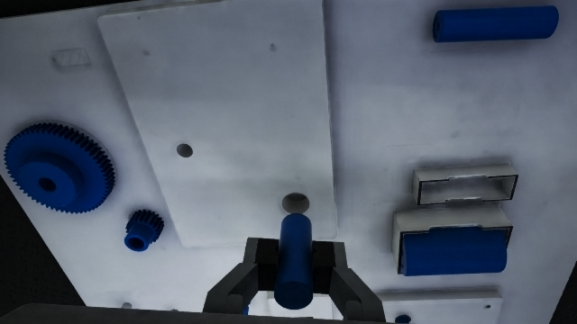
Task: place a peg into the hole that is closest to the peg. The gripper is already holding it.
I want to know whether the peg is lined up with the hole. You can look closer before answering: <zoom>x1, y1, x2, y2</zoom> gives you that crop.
<zoom>220, 120, 420, 320</zoom>
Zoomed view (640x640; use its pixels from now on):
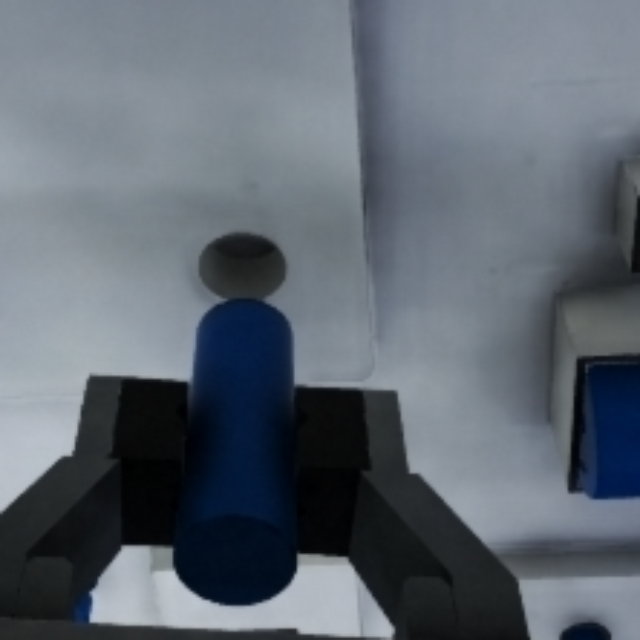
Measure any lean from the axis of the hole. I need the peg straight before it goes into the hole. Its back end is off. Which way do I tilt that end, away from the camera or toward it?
Away from the camera.
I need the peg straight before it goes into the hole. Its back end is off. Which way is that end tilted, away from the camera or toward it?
Toward the camera.
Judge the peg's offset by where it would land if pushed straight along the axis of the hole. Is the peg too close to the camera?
Yes.
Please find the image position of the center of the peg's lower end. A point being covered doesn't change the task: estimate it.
(244, 336)
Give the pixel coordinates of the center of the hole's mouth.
(242, 268)
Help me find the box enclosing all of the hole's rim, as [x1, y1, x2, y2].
[198, 233, 286, 302]
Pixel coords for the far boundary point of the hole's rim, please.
(240, 302)
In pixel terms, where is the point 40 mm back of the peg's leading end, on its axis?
(236, 514)
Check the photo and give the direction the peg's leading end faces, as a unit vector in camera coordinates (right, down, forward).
[0.05, -0.44, 0.90]
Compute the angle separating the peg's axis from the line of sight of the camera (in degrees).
36°
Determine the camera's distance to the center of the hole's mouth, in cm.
22.3 cm
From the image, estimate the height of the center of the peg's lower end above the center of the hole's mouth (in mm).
30 mm
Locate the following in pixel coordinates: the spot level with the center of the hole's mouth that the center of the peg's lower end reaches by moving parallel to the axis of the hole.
(249, 227)
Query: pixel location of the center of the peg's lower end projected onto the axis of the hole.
(236, 380)
